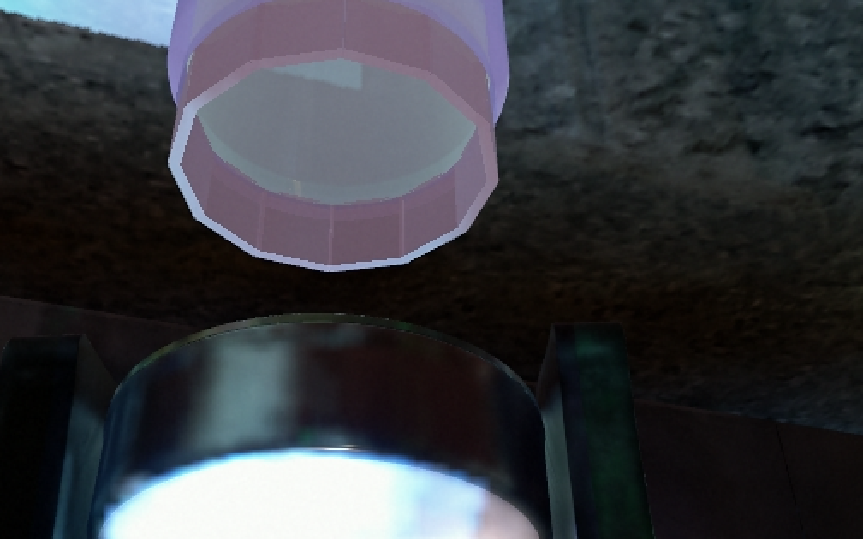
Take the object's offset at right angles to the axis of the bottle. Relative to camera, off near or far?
Far
